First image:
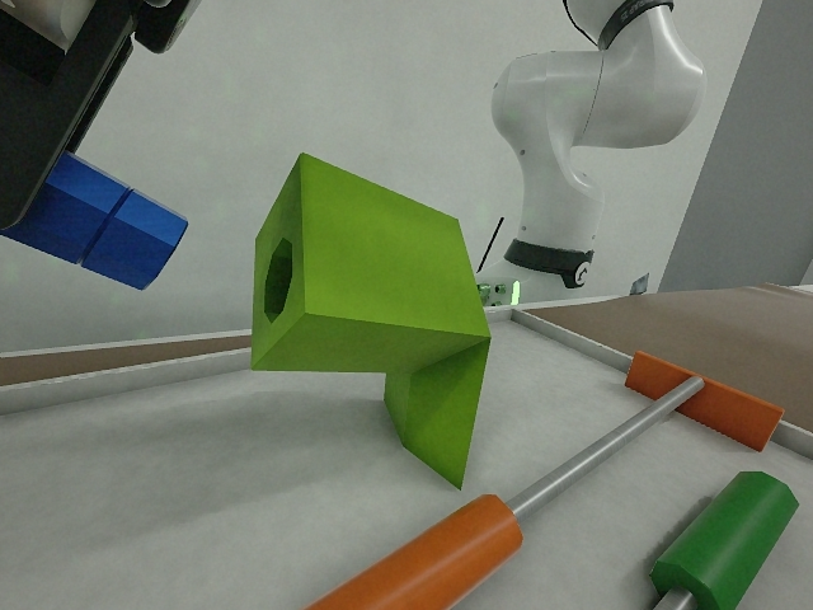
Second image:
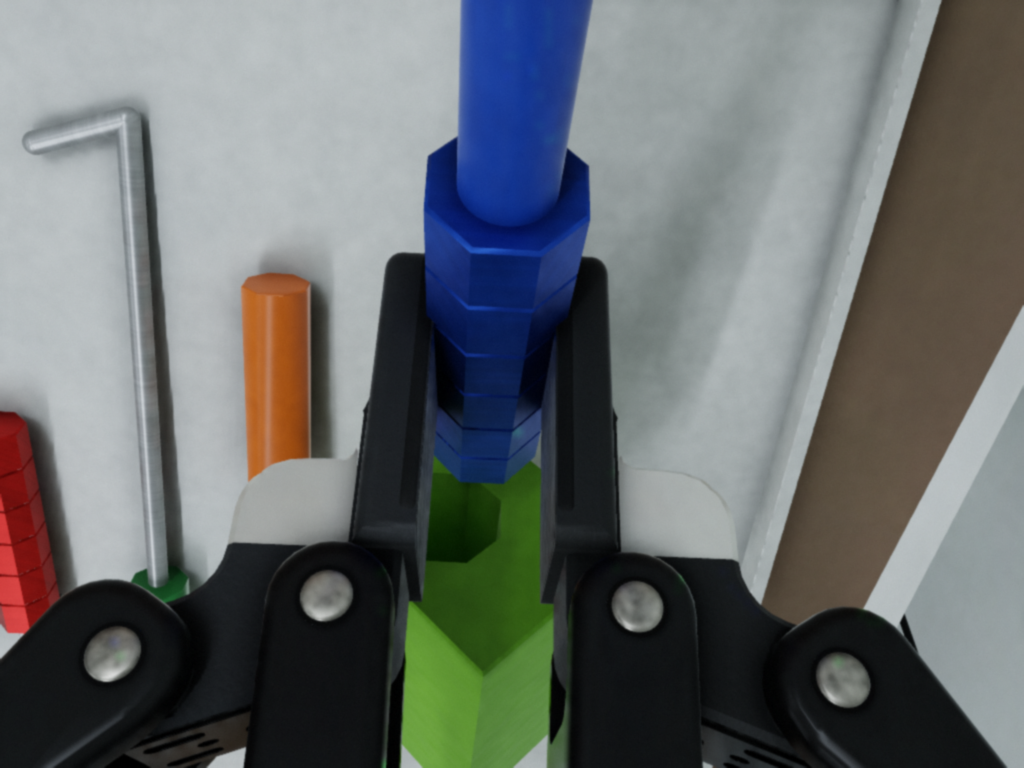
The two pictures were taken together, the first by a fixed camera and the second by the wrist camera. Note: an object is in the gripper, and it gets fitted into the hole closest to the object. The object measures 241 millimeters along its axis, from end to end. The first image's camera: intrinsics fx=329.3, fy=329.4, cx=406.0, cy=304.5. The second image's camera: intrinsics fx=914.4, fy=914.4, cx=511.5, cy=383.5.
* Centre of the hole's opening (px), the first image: (277, 280)
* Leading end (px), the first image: (167, 253)
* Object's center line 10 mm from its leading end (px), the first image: (106, 224)
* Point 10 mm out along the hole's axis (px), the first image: (228, 271)
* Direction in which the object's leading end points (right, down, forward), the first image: [0.63, 0.43, 0.65]
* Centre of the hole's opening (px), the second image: (445, 515)
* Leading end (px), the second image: (483, 435)
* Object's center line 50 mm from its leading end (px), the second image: (502, 245)
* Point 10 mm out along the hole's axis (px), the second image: (448, 477)
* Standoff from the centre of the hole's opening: 21 mm
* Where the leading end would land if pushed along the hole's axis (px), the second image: (475, 517)
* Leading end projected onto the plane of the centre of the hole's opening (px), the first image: (272, 273)
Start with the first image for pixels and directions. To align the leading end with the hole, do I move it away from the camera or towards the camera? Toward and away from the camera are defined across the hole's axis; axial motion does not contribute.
Towards
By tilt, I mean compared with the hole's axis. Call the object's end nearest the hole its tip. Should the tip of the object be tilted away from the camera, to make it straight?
No
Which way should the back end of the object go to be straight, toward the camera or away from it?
Away from the camera, by 5°.
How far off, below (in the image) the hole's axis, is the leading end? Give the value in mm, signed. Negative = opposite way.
-1
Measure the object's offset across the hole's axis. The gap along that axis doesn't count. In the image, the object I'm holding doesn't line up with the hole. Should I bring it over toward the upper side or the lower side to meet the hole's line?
lower
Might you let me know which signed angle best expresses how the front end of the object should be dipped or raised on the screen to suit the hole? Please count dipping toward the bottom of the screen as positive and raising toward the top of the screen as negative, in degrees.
-18°
